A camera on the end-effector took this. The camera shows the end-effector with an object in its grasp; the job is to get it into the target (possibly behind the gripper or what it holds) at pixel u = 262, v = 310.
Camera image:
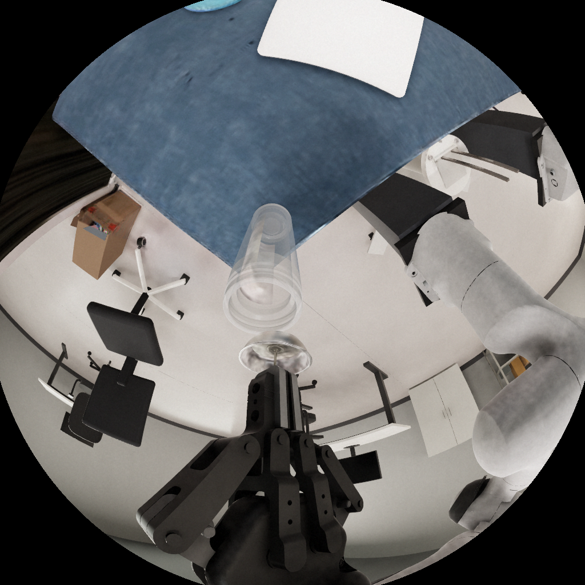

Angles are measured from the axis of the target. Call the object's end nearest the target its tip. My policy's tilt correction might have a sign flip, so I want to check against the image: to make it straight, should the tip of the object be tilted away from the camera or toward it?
The tip should be tilted away from the camera.

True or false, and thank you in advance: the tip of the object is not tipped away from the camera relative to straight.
True

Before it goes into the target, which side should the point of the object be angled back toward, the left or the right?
It should be angled back toward the left.

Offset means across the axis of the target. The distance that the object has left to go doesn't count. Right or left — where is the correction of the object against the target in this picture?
Left

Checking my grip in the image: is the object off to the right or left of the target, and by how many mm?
Right, 10.7 mm

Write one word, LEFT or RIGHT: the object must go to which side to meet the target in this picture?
LEFT

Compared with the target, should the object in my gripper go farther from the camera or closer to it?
It should go closer to the camera.

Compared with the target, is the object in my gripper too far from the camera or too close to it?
It's too far from the camera.

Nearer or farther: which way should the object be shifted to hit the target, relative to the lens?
Nearer
